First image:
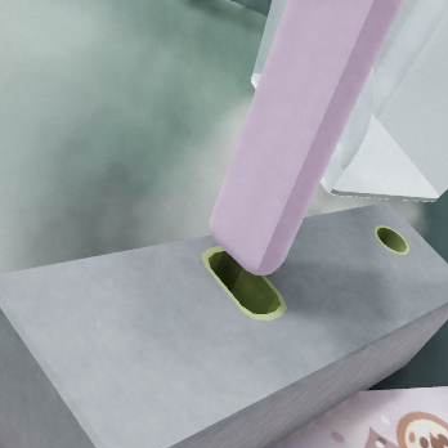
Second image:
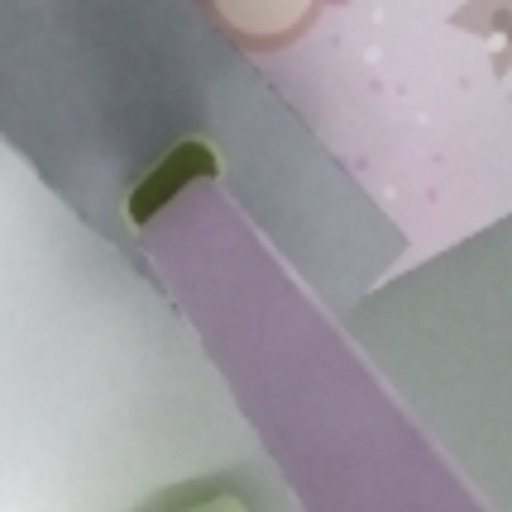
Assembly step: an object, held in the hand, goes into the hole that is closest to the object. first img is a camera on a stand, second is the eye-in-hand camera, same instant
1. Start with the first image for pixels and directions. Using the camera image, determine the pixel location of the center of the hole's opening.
(244, 281)
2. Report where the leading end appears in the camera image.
(240, 255)
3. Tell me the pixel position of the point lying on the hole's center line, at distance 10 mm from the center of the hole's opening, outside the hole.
(266, 242)
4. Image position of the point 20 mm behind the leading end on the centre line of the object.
(280, 156)
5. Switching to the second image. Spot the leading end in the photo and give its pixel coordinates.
(180, 212)
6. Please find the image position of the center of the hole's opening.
(173, 187)
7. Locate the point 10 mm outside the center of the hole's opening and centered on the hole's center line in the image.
(197, 203)
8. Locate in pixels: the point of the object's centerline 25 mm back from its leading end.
(222, 272)
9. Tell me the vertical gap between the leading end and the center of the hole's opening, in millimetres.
4.9
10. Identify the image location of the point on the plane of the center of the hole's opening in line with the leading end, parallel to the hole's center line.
(169, 205)
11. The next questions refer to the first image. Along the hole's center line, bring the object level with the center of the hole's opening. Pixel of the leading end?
(230, 274)
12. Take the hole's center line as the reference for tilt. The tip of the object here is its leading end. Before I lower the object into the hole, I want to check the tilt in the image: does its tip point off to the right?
Yes
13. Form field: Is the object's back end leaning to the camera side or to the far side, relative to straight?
The back end leans 6° to the far side.
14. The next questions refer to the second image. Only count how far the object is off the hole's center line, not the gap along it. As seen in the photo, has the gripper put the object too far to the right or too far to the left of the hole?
It has put it too far to the left.
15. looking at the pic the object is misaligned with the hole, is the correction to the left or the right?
to the right
